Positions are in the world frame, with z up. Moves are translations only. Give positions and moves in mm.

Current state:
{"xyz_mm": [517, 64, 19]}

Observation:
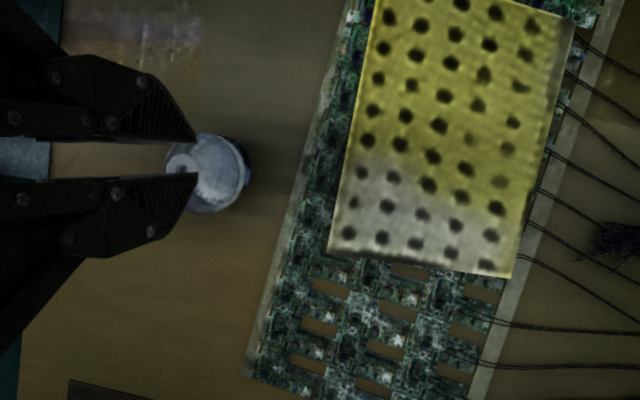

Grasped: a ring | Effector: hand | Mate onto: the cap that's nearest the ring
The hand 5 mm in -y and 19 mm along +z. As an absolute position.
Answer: [517, 59, 38]
